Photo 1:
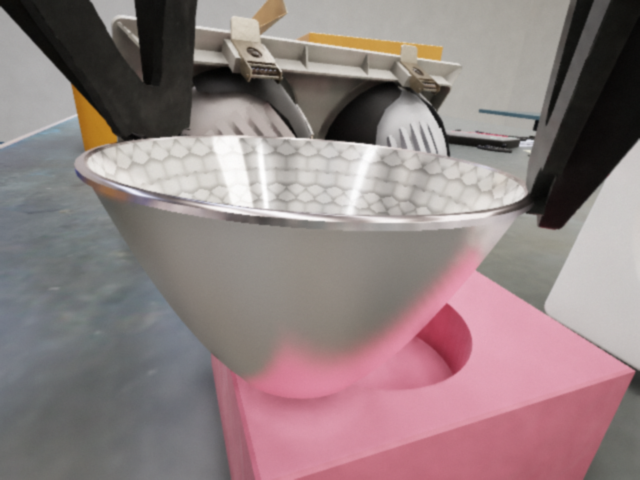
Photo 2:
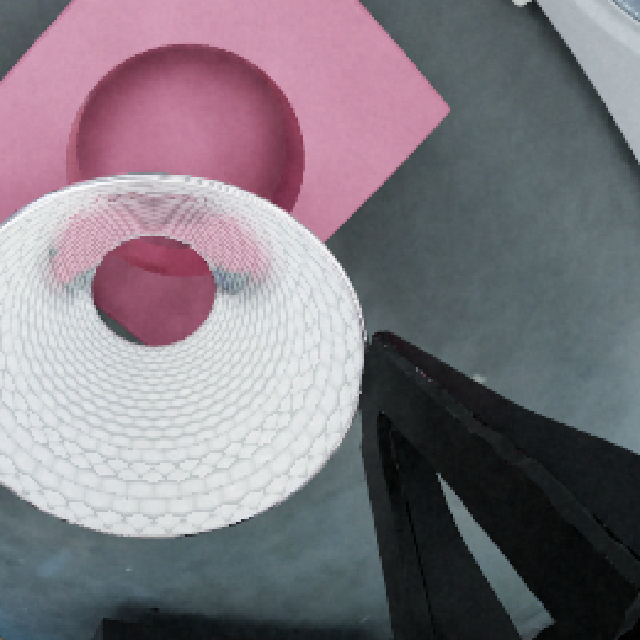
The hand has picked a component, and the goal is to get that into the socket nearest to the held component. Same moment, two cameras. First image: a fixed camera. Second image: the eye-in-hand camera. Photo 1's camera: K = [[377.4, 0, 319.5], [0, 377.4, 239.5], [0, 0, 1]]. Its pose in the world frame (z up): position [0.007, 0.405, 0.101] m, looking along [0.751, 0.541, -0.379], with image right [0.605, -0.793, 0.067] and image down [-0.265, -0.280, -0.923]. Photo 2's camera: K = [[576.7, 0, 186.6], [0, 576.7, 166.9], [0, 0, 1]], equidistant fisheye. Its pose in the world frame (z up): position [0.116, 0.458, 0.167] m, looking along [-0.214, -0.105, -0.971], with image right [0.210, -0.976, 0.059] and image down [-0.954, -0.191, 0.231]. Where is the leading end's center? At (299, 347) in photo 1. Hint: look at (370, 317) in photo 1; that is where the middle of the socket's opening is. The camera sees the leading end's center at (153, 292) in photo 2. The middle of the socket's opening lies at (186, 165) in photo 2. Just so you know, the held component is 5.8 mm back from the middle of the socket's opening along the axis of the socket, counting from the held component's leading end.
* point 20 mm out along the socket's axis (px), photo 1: (380, 252)
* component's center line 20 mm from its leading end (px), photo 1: (304, 264)
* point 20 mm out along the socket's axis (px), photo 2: (193, 189)
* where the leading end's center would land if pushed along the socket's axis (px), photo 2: (153, 281)
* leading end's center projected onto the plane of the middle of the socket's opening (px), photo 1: (298, 368)
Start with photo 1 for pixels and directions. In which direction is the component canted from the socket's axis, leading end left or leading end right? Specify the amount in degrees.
left, 0.1°
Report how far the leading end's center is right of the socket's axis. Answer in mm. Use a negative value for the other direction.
-16.6
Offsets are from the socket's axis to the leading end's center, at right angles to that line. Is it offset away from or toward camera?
Toward
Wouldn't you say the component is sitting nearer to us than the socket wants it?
Yes
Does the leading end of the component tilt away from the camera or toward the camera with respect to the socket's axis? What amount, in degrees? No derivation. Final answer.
toward, 2.1°
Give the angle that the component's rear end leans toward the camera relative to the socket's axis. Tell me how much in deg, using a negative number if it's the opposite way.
-2.1
